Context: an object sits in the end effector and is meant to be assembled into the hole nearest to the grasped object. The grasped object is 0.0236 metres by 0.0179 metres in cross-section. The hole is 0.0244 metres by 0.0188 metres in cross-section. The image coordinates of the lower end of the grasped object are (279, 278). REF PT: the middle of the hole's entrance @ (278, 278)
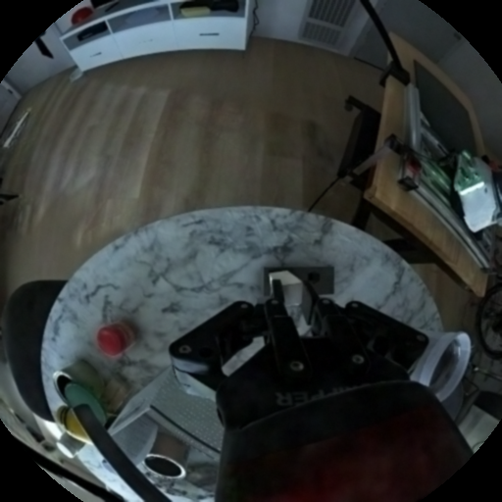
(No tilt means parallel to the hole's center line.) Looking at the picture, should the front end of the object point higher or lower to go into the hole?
lower
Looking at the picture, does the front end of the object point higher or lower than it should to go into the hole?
higher
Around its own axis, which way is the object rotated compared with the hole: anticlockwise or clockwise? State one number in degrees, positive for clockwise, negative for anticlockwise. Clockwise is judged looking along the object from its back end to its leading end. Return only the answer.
-7
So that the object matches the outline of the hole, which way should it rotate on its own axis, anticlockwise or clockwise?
clockwise
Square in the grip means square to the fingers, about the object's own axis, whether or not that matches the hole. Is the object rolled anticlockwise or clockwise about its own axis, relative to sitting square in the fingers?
anticlockwise
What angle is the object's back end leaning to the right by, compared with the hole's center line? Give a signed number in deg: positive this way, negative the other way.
-6
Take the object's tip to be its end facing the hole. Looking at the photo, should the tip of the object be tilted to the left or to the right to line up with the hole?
To the left.
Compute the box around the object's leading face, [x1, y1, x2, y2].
[269, 270, 289, 287]
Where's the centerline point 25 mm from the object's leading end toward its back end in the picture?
(281, 281)
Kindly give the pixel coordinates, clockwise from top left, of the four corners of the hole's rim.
(268, 270), (287, 270), (287, 285), (268, 285)
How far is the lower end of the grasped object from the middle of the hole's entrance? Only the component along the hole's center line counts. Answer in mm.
Hard to tell from nearly end-on: probably 0 to 23 mm. A look from the side would settle it.
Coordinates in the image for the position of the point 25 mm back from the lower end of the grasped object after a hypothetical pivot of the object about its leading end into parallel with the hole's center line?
(283, 280)
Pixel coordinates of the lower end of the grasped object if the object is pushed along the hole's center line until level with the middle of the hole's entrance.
(278, 278)
